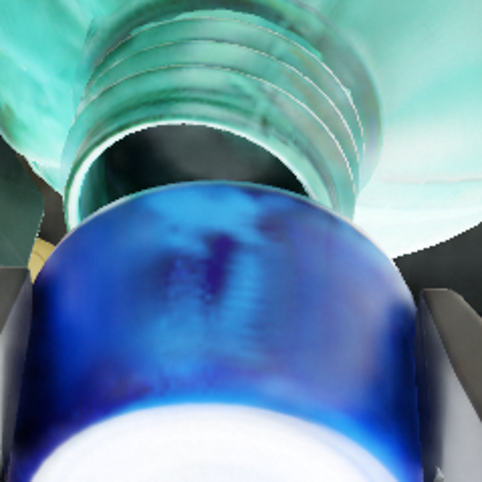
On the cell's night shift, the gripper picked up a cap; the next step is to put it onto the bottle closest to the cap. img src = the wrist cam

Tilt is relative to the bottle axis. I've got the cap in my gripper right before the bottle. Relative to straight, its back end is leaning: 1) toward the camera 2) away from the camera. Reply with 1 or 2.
2
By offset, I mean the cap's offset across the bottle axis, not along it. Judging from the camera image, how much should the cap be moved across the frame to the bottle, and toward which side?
4 mm toward the left
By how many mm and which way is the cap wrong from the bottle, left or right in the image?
4 mm right
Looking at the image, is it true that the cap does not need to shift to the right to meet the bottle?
Yes
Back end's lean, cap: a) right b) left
a
